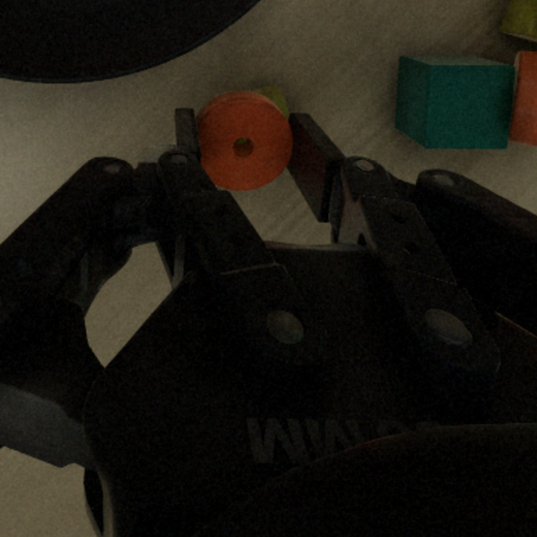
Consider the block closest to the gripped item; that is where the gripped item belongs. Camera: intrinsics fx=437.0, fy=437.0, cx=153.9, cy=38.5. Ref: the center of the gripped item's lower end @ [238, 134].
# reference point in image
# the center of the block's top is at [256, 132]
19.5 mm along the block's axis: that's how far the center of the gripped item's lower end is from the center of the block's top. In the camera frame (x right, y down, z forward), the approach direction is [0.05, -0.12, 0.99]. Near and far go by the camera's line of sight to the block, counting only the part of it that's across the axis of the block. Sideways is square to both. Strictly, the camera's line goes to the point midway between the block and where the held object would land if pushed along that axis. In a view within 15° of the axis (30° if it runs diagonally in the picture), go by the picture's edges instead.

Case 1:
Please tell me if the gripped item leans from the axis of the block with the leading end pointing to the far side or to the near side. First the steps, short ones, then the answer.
If it were straight, the gripped item would be seen about 21° from end-on
It's seen about 28° from end-on
Its back end leans 28 - 21 = 7° to the far side, so its leading end points to the near side
Answer: Near side
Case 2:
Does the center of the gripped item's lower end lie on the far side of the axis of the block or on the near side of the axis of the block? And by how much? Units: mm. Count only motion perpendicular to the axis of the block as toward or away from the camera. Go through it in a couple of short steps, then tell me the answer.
Leading end at [238, 134], block at [256, 132]
Gap along the axis ≈ 19.5 mm
Pushed straight on, it lands at [231, 119]
Its miss has a component of 22.3 px to the near side
Scale that way ≈ 2.26 px/mm
Offset = 22.3 / 2.26 = 9.9 mm
Answer: Near side, 9.9 mm
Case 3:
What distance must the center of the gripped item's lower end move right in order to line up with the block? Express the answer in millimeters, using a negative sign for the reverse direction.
7.2
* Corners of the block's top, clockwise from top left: [210, 111], [281, 87], [303, 153], [232, 175]
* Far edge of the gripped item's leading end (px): [257, 173]
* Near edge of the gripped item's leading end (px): [218, 93]
